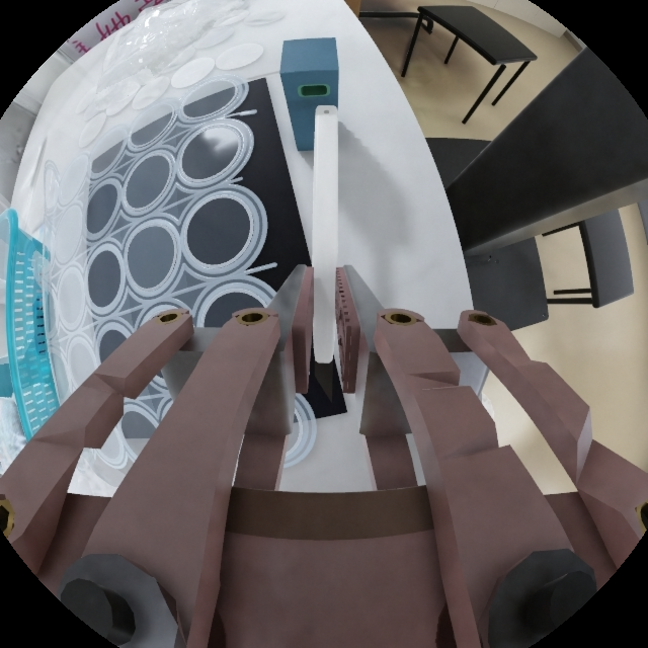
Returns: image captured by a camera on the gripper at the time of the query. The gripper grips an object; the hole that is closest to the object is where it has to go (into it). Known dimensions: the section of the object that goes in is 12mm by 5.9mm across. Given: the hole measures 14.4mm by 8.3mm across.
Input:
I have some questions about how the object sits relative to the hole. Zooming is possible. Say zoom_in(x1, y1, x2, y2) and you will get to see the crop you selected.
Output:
zoom_in(270, 70, 390, 190)
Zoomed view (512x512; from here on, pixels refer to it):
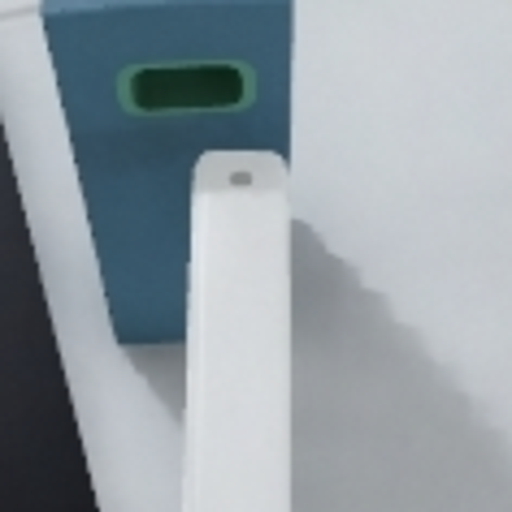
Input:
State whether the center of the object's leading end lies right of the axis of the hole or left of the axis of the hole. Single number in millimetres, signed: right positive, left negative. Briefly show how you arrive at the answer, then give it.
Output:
Leading end at (241, 158), hole at (186, 87)
Gap along the axis ≈ 9.1 mm
Pushed straight in, it lands at (239, 115)
Its miss has a component of 51.7 px right
Scale that way ≈ 7.67 px/mm
Offset = 51.7 / 7.67 = 6.7 mm
Final answer: 6.7
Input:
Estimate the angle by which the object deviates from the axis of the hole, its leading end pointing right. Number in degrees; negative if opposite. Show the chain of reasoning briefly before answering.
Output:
Leading end at (241, 158)
50 mm back along its center line: (238, 459)
If it were straight, that would be at (254, 464)
The difference has a component of 15.8 px left
At about 8.91 px/mm, that's 15.8 / 8.91 = 1.8 mm
Its rear end leans asin(1.8 / 50) = 2° that way, so its leading end points right
Final answer: 2
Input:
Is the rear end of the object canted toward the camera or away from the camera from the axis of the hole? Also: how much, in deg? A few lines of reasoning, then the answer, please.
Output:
Leading end at (241, 158)
50 mm back along its center line: (238, 459)
If it were straight, that would be at (254, 464)
The difference has a component of 4.9 px toward the camera
At about 3.98 px/mm, that's 4.9 / 3.98 = 1.2 mm
Its rear end leans asin(1.2 / 50) = 1° that way, so its leading end points away from the camera
Final answer: 1° toward
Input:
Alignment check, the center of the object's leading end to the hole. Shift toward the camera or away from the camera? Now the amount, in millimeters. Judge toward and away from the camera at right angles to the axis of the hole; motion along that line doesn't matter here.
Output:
5.9 mm toward
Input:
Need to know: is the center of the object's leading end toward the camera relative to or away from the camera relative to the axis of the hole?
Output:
Away
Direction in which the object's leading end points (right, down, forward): [0.01, -1.00, -0.03]
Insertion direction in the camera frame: [-0.03, -1.00, -0.06]
